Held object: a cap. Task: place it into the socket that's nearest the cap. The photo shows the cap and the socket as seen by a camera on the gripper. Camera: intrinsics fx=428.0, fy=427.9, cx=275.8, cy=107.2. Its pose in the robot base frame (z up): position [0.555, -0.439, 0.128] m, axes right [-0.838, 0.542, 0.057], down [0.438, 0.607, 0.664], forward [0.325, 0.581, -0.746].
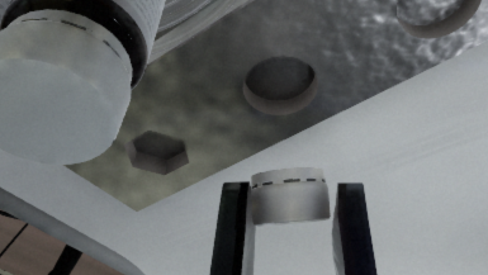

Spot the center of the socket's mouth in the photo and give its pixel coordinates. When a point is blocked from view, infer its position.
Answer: (280, 87)
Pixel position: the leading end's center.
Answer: (287, 173)
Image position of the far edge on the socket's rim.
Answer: (283, 115)
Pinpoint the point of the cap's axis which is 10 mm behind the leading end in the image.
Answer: (290, 209)
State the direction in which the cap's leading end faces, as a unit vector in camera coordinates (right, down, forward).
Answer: [-0.09, -0.95, 0.29]
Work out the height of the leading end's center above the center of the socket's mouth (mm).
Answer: 36.1 mm
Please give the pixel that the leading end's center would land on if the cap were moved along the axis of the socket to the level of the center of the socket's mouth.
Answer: (279, 92)
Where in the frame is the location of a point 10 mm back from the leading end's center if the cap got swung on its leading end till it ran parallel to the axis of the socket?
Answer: (290, 202)
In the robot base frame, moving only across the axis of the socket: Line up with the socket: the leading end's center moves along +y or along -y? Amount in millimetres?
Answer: -y, 1.6 mm
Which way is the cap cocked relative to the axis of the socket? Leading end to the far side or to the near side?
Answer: Near side
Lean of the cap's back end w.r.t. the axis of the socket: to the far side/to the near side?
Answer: Far side
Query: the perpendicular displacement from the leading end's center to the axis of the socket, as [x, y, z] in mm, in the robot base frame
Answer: [-1.6, -1.6, 0.0]
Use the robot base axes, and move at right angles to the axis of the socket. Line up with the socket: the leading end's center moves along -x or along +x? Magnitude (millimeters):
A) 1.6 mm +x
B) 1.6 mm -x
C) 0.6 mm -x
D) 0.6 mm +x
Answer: B
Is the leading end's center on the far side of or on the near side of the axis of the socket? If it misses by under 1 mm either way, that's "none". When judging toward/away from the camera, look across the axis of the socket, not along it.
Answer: Far side
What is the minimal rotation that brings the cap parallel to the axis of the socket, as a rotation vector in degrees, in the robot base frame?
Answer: [28, -15, 0]
